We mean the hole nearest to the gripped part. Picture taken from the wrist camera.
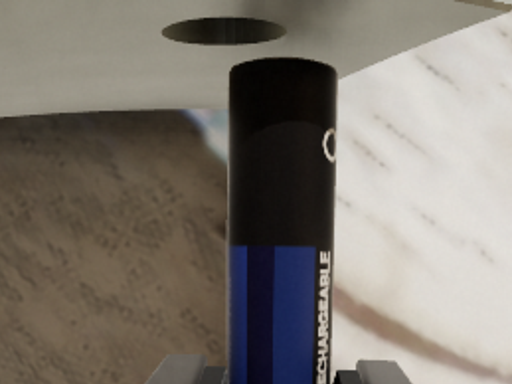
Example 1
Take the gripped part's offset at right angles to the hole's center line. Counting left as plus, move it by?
5.6 mm
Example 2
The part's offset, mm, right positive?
5.6 mm
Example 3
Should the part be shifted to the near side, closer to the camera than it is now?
Yes
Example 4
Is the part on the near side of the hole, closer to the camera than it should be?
No
